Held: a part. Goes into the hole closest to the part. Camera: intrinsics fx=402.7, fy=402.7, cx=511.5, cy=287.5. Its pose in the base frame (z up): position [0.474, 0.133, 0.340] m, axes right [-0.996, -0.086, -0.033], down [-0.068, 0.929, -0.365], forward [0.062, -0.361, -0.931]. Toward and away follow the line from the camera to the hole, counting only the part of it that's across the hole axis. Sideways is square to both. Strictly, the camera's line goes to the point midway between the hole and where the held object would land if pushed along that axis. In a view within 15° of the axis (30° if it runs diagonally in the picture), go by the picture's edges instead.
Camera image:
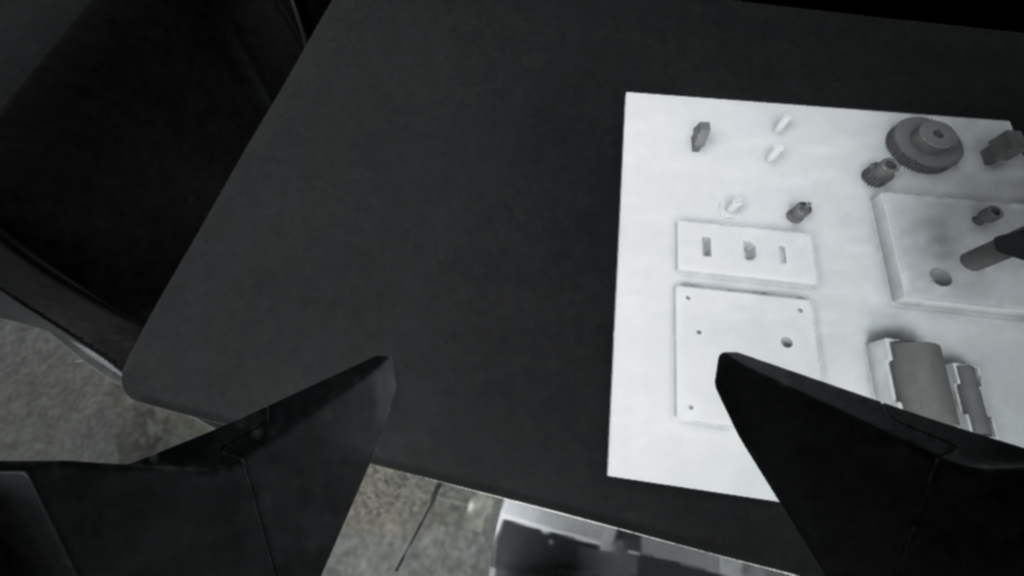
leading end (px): (970, 262)
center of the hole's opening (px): (940, 276)
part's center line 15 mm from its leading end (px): (991, 253)
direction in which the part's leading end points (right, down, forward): [0.02, 0.39, 0.92]
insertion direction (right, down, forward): [0.03, 0.36, 0.93]
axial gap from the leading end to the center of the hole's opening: 23.9 mm
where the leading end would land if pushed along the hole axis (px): (941, 274)

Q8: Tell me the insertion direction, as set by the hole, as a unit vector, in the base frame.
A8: [0.00, 0.00, -1.00]

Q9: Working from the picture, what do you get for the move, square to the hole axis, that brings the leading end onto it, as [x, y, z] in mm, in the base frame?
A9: [0.7, 2.2, 0.0]

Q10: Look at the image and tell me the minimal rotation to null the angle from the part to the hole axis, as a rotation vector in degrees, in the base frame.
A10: [-1, 1, 0]
